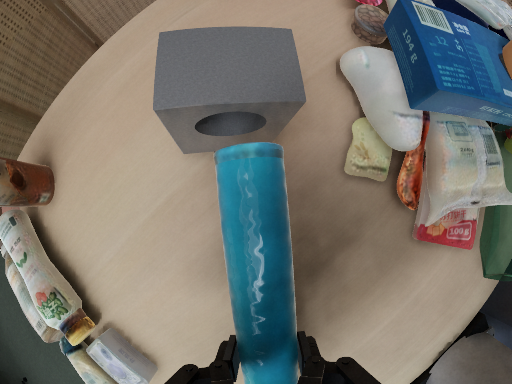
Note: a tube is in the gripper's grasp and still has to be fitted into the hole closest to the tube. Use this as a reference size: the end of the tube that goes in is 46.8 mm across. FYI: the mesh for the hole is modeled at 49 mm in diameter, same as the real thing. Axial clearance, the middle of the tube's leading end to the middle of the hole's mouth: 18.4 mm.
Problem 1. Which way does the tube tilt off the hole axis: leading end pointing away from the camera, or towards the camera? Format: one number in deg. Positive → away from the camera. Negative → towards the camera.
-2

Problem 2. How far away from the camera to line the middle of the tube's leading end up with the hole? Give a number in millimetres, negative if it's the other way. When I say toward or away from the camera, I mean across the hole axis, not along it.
1

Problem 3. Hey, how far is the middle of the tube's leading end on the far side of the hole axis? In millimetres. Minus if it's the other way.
-1

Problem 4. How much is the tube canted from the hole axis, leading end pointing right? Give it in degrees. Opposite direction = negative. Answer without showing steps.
0

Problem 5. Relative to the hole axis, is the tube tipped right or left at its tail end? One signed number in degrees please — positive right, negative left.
0
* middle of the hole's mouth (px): [230, 125]
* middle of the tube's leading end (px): [248, 149]
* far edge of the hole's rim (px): [232, 135]
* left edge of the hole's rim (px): [195, 129]
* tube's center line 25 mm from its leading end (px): [251, 186]
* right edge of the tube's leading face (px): [282, 146]
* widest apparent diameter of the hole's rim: 72 px
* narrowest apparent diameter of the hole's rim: 24 px
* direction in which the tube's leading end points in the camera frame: [-0.10, -1.00, 0.02]
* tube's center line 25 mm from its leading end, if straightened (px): [251, 186]
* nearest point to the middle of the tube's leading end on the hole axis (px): [232, 151]
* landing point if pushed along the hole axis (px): [245, 123]
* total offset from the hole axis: 10 mm
